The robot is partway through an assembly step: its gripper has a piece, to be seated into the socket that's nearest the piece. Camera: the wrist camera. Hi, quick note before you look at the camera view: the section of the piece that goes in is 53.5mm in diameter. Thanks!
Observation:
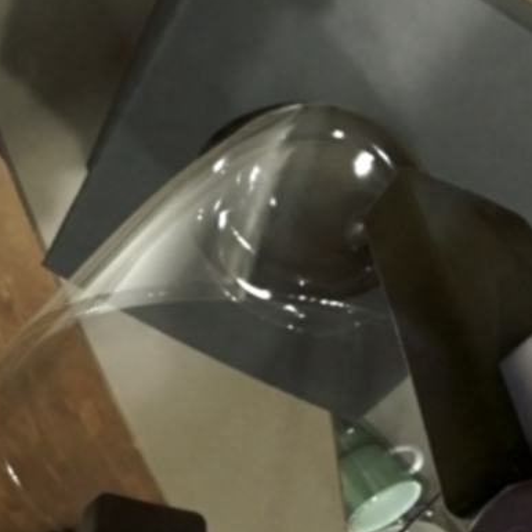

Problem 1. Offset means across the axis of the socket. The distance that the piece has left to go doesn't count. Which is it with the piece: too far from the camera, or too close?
Too close to the camera, 7 mm.
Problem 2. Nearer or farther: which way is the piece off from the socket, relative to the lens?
Nearer
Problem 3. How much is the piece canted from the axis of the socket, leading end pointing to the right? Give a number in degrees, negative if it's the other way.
1
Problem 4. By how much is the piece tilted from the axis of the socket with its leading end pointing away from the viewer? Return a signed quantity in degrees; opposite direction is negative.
0
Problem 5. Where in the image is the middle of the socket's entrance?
(303, 213)
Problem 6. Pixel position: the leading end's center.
(317, 195)
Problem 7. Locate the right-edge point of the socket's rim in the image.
(424, 225)
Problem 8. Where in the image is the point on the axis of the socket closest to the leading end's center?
(302, 219)
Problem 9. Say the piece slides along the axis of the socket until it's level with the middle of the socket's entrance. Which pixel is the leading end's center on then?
(318, 189)
